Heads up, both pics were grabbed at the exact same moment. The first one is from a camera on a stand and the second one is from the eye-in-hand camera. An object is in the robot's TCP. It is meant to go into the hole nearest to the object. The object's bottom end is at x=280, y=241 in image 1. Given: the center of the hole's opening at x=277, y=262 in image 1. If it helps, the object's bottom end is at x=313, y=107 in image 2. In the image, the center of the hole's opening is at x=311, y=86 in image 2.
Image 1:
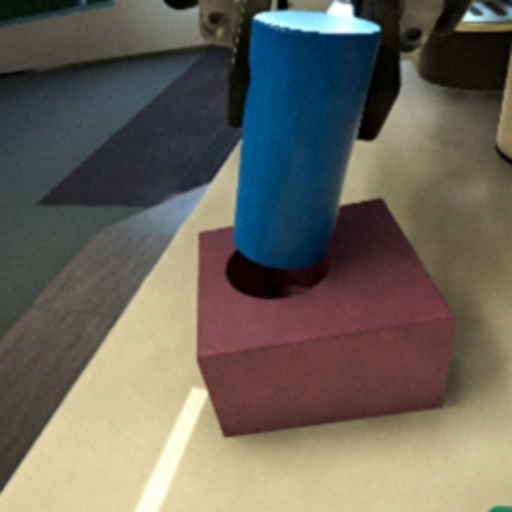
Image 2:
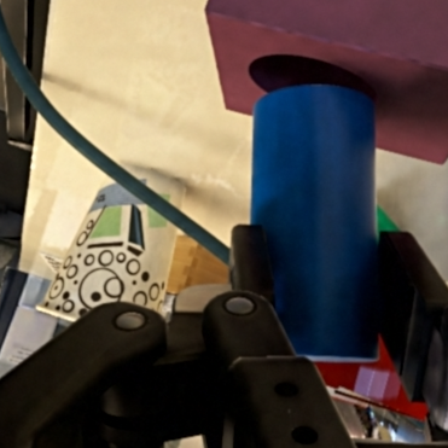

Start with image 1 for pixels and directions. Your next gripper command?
Swing the object's back end 15° left, pivoting on its leading end. Move the object 1.9 mm left and 2.4 mm towards the camera. Then push it straight in.
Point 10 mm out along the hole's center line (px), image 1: x=273, y=237
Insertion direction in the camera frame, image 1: [0.21, 0.76, 0.61]
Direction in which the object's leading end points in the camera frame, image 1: [-0.06, 0.79, 0.61]
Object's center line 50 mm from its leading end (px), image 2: x=312, y=311
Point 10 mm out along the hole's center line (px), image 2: x=301, y=122
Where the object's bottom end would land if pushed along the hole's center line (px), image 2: x=319, y=85
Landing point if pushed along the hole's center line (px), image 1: x=282, y=257

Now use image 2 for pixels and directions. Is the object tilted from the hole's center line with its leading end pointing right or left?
Left

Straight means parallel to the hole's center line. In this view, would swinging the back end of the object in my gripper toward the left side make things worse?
No

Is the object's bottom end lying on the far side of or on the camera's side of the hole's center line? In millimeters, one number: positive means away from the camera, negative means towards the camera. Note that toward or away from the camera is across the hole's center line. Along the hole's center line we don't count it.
-2.4
